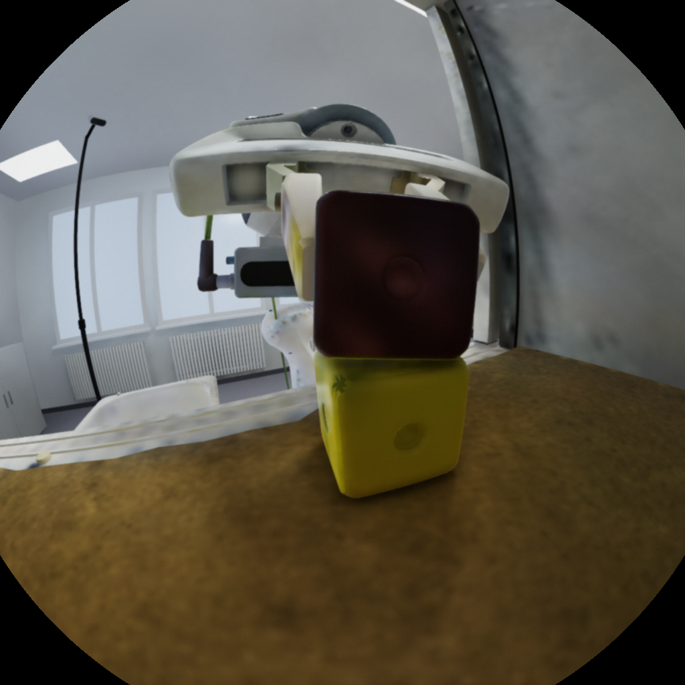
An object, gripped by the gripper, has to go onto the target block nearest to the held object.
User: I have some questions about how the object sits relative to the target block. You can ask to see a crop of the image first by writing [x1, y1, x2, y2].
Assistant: [290, 180, 540, 430]
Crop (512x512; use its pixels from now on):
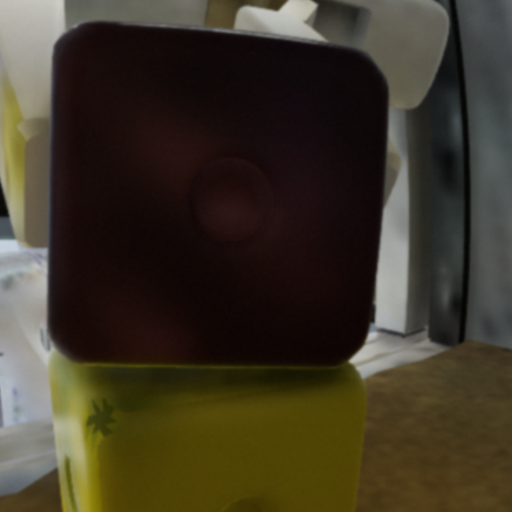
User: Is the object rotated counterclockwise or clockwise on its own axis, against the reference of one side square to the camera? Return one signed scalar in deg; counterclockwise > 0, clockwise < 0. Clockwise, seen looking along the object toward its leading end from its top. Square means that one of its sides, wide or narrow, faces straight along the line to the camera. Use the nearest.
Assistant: 10
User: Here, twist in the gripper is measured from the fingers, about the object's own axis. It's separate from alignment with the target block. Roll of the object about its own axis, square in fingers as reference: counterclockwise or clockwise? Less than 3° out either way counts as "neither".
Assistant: clockwise
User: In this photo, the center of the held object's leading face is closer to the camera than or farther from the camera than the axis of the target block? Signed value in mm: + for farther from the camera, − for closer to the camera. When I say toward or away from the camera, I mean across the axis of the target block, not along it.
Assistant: -0.2
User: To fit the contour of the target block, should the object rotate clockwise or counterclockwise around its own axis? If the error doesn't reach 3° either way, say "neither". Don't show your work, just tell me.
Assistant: counterclockwise
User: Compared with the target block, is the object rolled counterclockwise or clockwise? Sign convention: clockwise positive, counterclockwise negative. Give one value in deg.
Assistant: 12
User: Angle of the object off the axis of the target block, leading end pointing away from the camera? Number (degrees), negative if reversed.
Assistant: 2
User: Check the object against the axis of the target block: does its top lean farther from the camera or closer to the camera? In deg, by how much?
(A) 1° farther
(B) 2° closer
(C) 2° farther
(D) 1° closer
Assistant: B
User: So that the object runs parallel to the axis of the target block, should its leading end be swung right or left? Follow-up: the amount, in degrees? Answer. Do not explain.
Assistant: right, 5°
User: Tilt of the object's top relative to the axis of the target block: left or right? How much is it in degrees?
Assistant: right, 5°
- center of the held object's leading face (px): (191, 329)
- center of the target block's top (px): (193, 346)
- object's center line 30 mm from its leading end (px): (202, 100)
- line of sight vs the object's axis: 75°
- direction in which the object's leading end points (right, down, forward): [-0.03, 0.96, 0.27]
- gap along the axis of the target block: 2.3 mm
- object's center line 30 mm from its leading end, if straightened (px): (184, 100)
